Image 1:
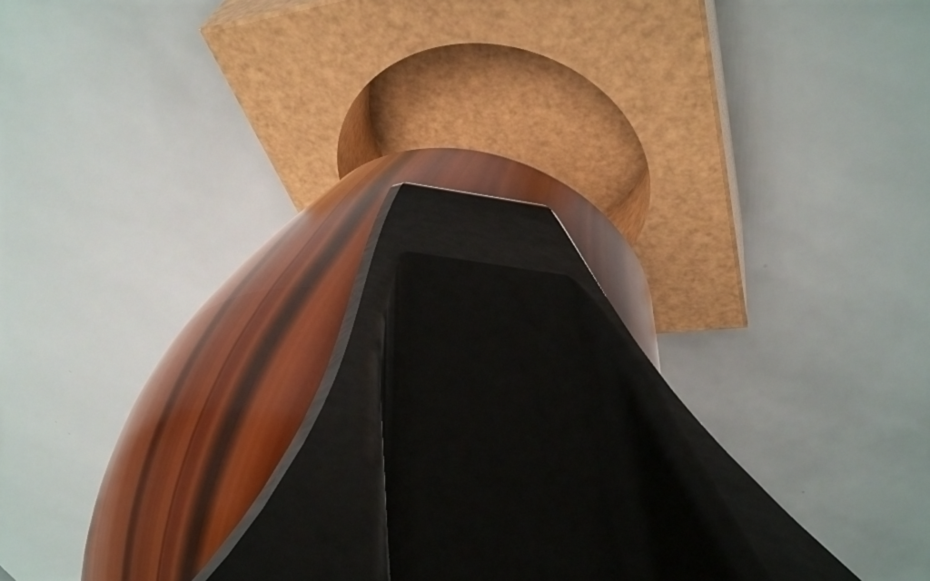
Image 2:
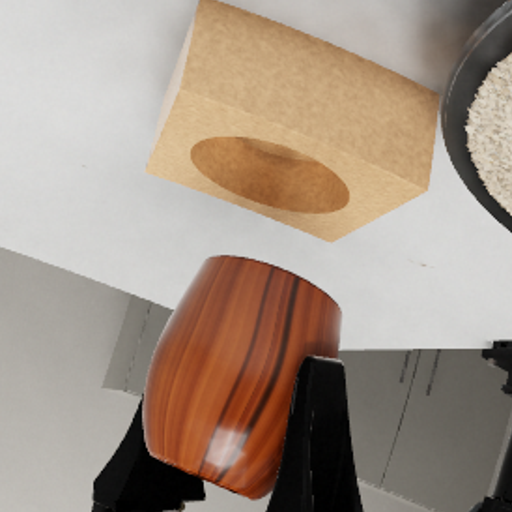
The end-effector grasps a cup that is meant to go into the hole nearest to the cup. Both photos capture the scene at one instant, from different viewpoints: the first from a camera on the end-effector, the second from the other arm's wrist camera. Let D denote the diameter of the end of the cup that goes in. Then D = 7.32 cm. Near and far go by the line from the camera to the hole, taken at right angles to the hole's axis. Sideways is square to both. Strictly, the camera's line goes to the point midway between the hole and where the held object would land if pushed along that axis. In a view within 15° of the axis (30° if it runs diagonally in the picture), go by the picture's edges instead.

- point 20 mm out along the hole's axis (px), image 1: (473, 243)

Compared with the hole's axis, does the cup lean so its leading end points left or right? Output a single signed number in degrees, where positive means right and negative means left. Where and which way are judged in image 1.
5

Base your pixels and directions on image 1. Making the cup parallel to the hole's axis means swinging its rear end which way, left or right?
right
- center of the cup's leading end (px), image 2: (272, 289)

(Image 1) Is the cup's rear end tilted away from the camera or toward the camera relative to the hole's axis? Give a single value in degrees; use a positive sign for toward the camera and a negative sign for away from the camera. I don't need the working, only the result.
1
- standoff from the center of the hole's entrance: 50.8 mm
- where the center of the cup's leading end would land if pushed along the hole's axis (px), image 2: (299, 178)
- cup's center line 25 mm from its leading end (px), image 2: (253, 346)
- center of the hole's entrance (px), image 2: (269, 177)

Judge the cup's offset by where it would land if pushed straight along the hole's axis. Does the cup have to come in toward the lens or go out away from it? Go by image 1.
out

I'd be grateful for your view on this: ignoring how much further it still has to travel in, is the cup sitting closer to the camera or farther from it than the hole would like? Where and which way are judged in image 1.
closer
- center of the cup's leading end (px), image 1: (474, 295)
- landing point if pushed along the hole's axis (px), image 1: (517, 139)

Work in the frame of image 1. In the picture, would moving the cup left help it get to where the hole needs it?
Yes

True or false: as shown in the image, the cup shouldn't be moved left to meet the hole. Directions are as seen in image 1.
False
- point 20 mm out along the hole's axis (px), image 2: (259, 218)
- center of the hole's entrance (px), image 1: (489, 189)
